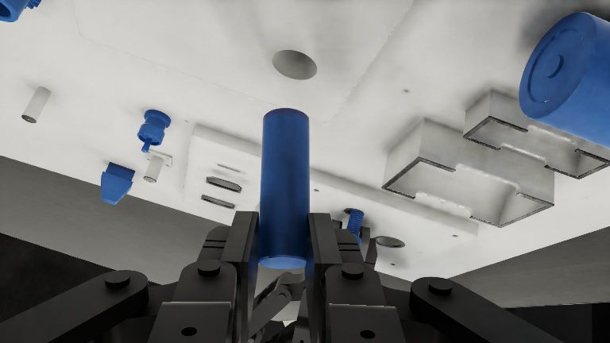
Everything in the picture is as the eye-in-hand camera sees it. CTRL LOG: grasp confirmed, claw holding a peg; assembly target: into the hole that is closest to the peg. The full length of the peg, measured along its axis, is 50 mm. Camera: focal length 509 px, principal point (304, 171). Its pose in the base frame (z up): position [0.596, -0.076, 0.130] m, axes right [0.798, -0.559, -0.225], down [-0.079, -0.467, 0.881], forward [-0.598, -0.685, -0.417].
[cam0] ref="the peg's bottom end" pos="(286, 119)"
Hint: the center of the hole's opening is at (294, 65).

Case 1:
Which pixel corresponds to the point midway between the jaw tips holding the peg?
(281, 250)
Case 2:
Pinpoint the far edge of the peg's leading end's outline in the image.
(282, 129)
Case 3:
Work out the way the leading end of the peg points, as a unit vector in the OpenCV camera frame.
[0.00, -0.92, 0.40]
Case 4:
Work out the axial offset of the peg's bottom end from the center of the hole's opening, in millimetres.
22.6 mm
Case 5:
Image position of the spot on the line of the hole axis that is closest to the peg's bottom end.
(279, 117)
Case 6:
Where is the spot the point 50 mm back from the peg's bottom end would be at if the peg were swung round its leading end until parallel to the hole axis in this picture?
(246, 257)
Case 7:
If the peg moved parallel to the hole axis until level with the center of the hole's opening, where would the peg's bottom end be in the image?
(301, 66)
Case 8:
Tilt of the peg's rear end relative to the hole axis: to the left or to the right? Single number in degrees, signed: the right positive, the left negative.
12.8
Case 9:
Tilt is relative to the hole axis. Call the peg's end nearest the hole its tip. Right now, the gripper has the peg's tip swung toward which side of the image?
Left
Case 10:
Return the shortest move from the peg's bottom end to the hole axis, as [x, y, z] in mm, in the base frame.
[-2.1, 1.4, 0.0]
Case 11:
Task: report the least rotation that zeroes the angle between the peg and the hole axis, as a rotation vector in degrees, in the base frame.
[-9, -9, 0]
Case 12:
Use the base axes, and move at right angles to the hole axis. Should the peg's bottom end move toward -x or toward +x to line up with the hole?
-x
